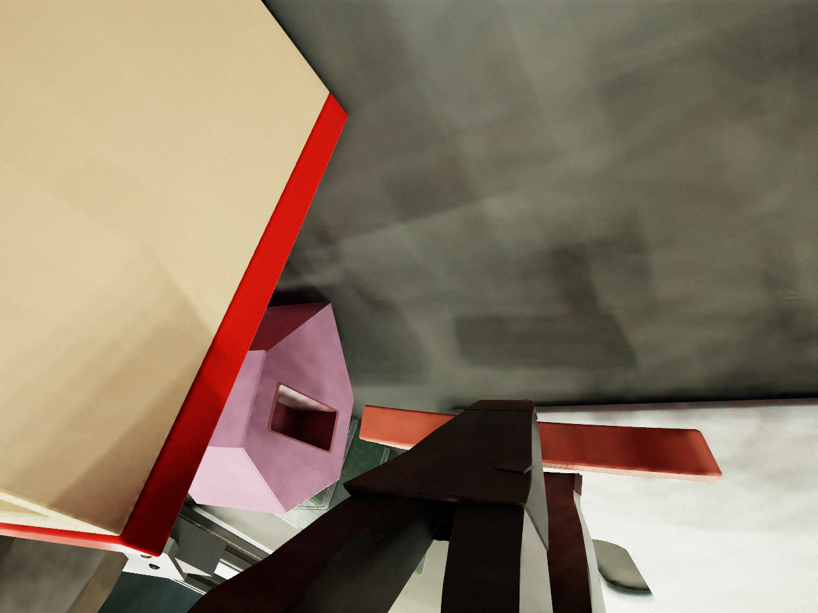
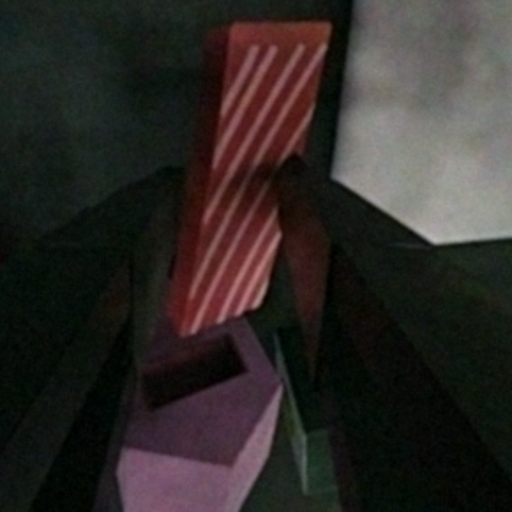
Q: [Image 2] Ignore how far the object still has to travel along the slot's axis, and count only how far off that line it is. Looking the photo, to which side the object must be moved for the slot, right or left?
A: Left
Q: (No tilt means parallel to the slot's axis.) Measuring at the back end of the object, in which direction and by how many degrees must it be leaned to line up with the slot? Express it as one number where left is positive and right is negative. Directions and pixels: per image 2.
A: +4°
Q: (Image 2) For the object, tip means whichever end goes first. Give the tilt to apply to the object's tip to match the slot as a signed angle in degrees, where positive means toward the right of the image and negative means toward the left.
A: +4°
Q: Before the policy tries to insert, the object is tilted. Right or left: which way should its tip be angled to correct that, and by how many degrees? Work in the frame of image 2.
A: Right, 4 degrees
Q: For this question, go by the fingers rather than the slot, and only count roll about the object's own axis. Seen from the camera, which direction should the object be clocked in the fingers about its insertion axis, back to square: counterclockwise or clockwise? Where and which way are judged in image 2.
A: clockwise
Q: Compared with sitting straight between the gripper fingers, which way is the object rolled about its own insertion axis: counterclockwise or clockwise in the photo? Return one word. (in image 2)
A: counterclockwise
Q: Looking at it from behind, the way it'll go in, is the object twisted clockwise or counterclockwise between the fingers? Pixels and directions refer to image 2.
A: counterclockwise
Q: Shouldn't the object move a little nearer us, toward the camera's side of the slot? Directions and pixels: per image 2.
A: Yes
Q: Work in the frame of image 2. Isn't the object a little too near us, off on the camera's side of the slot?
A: No
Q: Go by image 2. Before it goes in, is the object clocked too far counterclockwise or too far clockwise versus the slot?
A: counterclockwise
